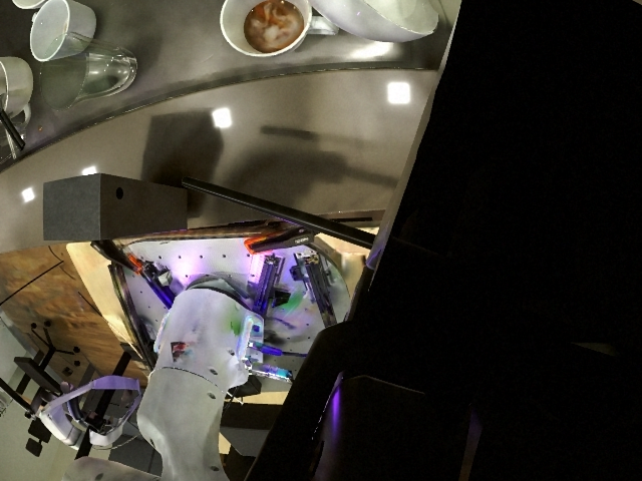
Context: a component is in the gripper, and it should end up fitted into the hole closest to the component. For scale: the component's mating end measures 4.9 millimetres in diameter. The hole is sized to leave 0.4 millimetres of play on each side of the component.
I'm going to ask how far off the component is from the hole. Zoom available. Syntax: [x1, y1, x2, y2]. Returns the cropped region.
[40, 80, 240, 280]
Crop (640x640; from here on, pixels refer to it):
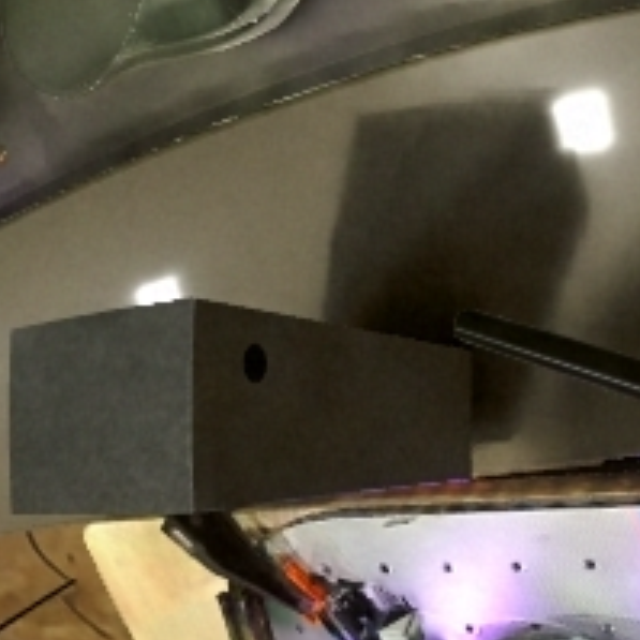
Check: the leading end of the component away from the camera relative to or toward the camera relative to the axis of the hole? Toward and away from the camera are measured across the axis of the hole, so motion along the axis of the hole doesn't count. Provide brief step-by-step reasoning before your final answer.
Leading end at (461, 322), hole at (255, 363)
Gap along the axis ≈ 31.6 mm
Pushed straight in, it lands at (280, 337)
Its miss has a component of 26.7 px away from the camera
Scale that way ≈ 3.97 px/mm
Offset = 26.7 / 3.97 = 6.7 mm
So: away
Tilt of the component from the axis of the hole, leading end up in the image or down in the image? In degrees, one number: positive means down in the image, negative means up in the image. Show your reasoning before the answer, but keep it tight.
Leading end at (461, 322)
20 mm back along its center line: (578, 359)
If it were straight, that would be at (597, 314)
The difference has a component of 43.7 px down in the image
At about 7.74 px/mm, that's 43.7 / 7.74 = 5.6 mm
Its rear end leans asin(5.6 / 20) = 16° that way, so its leading end points up in the image
So: -16
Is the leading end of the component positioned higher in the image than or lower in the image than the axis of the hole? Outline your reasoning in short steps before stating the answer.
Leading end at (461, 322), hole at (255, 363)
Gap along the axis ≈ 31.6 mm
Pushed straight in, it lands at (280, 337)
Its miss has a component of 22.8 px up in the image
Scale that way ≈ 6.89 px/mm
Offset = 22.8 / 6.89 = 3.3 mm
So: higher
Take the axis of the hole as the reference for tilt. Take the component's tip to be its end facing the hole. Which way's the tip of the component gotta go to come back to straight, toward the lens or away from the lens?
Toward
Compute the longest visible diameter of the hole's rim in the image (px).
40 px
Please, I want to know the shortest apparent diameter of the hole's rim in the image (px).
23 px
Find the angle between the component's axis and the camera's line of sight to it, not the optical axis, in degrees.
53 degrees
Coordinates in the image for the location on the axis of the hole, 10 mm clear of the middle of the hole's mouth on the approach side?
(308, 358)
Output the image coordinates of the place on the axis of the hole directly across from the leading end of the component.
(439, 349)
